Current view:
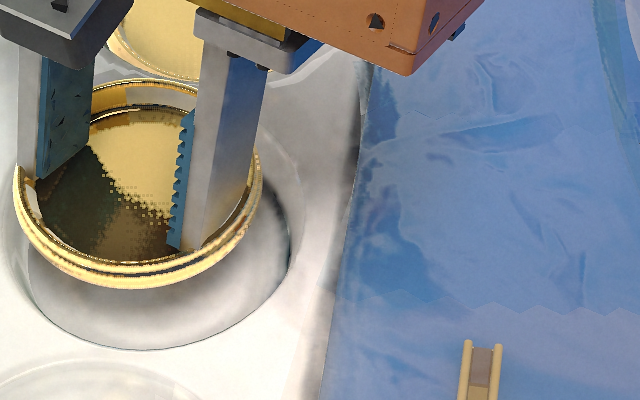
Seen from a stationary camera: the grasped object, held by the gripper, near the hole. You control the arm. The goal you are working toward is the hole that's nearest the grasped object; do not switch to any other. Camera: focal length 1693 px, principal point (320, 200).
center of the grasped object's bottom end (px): (139, 192)
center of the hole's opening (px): (151, 213)
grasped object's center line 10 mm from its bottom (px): (136, 169)
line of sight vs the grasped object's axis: 37°
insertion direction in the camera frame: [0.00, 0.58, 0.81]
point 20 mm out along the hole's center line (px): (146, 169)
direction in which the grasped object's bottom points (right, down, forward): [0.00, 0.60, 0.80]
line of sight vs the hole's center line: 36°
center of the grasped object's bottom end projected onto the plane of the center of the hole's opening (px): (140, 200)
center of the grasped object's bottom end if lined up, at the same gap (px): (150, 205)
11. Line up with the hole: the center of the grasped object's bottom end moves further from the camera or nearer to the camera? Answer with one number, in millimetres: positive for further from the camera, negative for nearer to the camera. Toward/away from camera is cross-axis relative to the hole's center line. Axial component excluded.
-4.9
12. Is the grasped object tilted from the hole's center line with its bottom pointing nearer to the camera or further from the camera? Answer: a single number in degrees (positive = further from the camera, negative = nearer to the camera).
-1
